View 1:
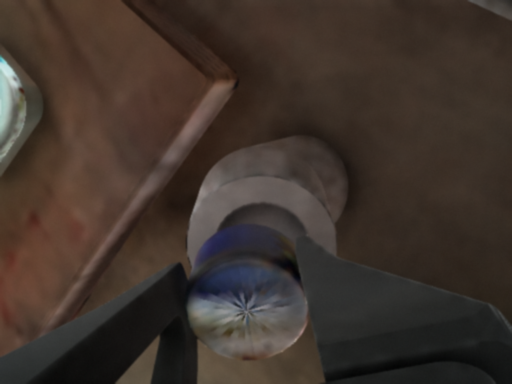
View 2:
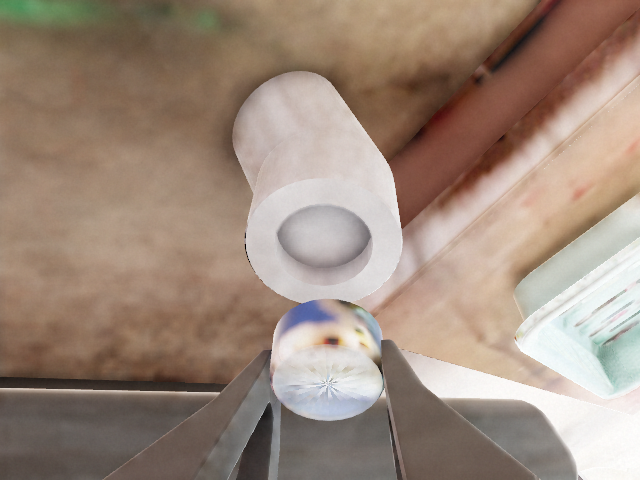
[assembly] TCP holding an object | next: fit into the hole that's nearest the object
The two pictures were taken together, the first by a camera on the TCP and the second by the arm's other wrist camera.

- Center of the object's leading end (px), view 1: [249, 276]
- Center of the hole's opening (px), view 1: [261, 246]
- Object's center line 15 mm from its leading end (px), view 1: [247, 308]
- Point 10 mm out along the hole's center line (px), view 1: [261, 261]
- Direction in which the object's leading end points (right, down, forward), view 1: [0.02, -0.35, 0.94]
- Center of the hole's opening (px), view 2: [323, 246]
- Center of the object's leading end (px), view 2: [328, 340]
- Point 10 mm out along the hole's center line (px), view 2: [322, 265]
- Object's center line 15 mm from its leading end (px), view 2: [327, 381]
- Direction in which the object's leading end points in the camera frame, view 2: [0.02, -0.56, 0.83]
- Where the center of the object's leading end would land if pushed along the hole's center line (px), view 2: [329, 267]
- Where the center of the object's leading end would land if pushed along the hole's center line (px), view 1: [252, 224]
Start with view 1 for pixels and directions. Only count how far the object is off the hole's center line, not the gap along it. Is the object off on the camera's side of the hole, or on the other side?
the camera's side
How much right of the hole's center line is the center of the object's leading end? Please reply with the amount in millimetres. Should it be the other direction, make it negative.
-3.2
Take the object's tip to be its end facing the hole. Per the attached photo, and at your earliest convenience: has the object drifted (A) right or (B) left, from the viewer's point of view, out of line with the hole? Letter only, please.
B
